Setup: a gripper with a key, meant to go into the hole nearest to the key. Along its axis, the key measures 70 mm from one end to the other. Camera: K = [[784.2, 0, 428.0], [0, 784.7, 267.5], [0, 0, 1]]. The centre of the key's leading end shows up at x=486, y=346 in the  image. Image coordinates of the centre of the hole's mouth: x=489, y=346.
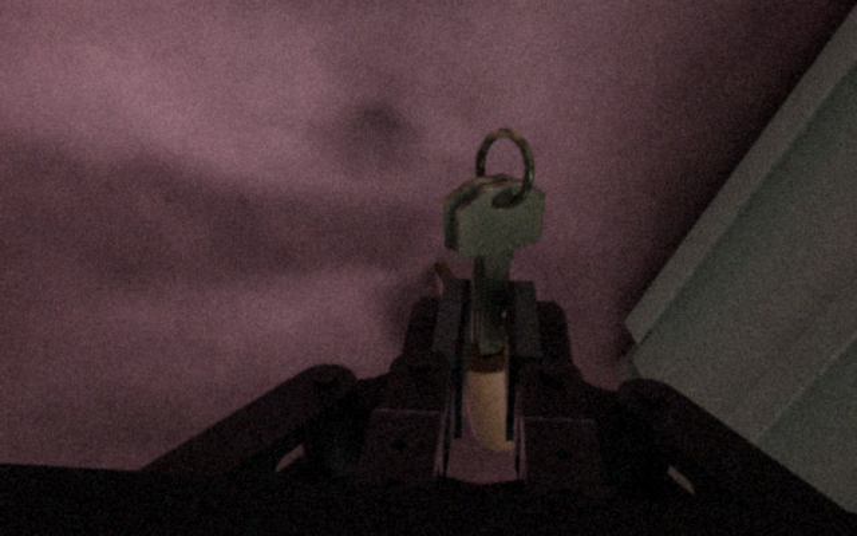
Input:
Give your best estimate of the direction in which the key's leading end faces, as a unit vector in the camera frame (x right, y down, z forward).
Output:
[0.03, 0.66, 0.75]
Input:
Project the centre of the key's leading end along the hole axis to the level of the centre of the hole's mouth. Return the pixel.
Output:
x=487, y=356
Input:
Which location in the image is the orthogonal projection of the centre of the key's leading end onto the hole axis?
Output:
x=487, y=336
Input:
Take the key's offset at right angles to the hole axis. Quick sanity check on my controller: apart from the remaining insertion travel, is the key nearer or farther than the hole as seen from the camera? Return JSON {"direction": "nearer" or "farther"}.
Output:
{"direction": "nearer"}
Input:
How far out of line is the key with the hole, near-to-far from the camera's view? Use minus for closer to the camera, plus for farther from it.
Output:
-3.4 mm
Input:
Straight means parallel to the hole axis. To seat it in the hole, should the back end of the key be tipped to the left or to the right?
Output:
left
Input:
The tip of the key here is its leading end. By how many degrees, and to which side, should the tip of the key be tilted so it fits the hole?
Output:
7° to the right
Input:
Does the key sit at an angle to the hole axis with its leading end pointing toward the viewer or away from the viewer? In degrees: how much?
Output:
7 deg away
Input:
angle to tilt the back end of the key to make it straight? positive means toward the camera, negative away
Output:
-7°
